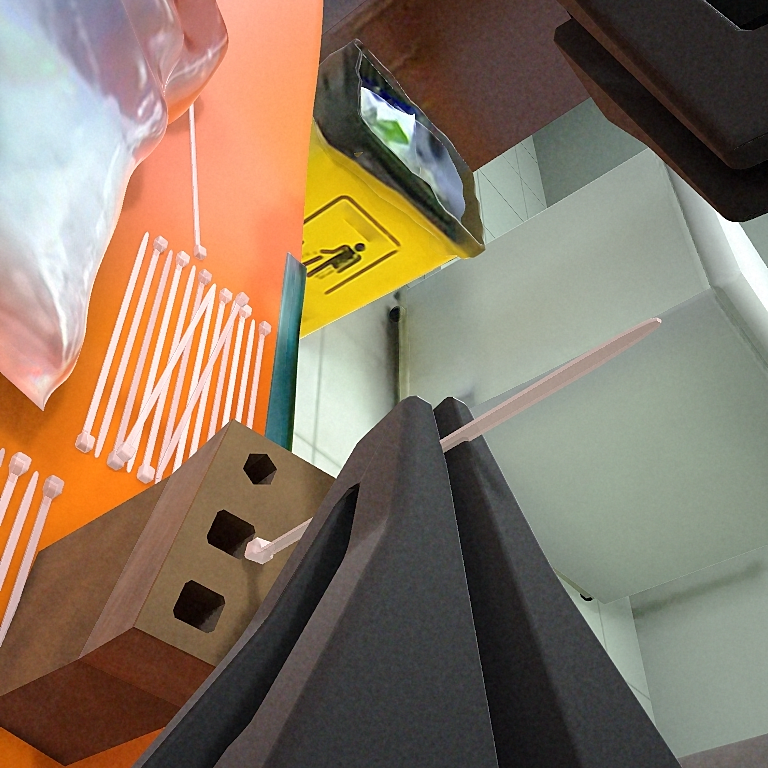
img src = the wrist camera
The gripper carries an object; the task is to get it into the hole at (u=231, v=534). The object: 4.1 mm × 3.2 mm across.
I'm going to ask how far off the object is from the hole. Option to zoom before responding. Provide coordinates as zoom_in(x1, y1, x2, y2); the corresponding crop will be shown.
zoom_in(160, 480, 320, 640)
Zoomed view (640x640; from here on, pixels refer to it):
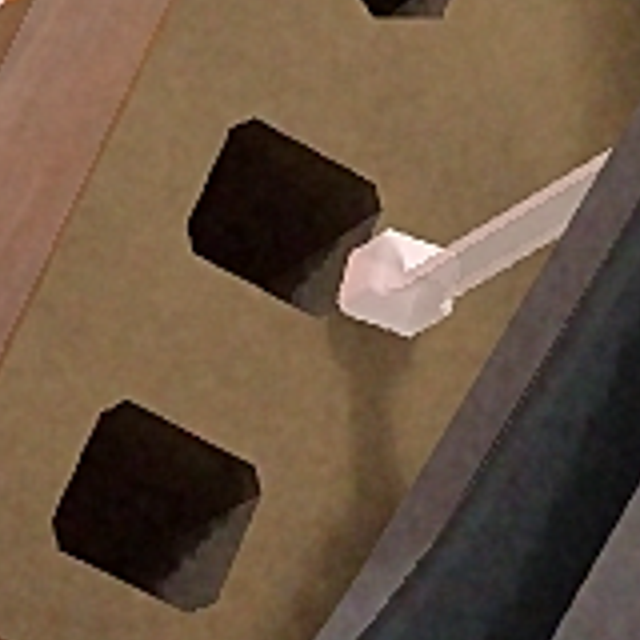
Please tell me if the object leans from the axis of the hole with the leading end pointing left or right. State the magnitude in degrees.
1° right
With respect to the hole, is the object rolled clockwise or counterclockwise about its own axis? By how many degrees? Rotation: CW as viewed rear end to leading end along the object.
8° counterclockwise
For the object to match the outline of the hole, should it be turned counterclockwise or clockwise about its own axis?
clockwise
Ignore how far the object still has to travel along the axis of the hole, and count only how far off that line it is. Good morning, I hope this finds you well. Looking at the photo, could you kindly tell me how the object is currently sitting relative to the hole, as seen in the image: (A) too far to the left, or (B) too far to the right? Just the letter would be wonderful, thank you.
B
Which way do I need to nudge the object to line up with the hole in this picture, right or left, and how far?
Left, 4.4 mm
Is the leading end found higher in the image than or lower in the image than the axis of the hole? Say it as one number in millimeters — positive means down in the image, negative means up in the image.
3.2
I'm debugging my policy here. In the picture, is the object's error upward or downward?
Downward
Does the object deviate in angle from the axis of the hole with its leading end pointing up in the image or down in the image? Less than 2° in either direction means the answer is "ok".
ok
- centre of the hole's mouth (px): [285, 217]
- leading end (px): [380, 295]
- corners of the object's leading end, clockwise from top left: [347, 247], [429, 277], [412, 343], [330, 313]
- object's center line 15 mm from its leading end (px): [521, 210]
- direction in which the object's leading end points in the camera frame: [-0.50, 0.38, 0.78]
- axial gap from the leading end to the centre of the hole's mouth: 1.0 mm
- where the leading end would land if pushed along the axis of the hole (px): [371, 300]
